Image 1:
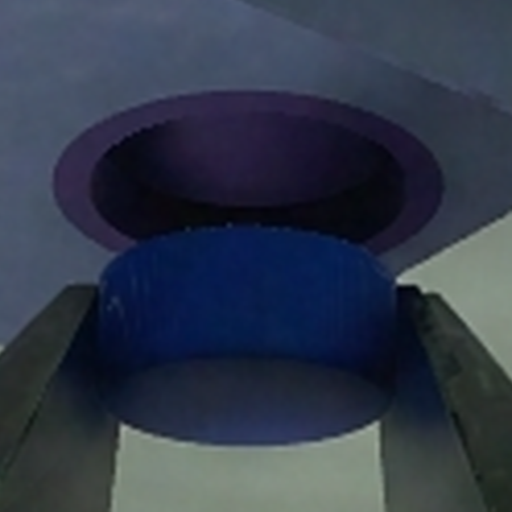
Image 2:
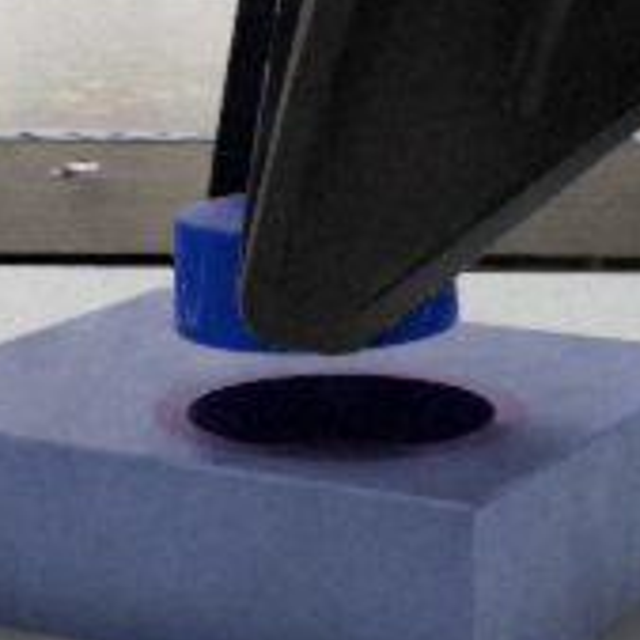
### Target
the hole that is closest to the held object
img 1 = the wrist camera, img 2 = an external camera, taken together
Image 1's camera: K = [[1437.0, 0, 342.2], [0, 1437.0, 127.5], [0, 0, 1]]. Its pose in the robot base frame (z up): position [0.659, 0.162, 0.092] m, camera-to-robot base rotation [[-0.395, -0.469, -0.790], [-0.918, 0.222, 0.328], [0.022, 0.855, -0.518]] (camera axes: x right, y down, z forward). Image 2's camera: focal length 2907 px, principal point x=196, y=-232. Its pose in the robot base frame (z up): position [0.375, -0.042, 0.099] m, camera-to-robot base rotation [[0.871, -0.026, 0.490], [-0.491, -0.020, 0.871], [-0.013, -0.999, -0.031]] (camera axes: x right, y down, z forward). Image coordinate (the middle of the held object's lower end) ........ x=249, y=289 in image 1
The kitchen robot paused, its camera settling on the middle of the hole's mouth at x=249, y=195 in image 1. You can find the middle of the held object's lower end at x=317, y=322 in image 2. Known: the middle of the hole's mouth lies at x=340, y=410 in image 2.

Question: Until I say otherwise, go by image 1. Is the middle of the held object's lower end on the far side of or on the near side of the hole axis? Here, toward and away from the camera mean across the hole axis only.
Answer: far side
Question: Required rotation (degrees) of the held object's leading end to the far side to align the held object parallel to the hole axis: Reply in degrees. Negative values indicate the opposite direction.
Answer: 2.0
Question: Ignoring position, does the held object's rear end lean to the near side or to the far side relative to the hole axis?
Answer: far side
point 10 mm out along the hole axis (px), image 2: x=339, y=318
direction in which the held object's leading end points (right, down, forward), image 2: [0.05, 1.00, 0.02]
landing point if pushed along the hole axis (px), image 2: x=318, y=411
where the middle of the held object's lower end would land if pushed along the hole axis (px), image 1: x=250, y=206
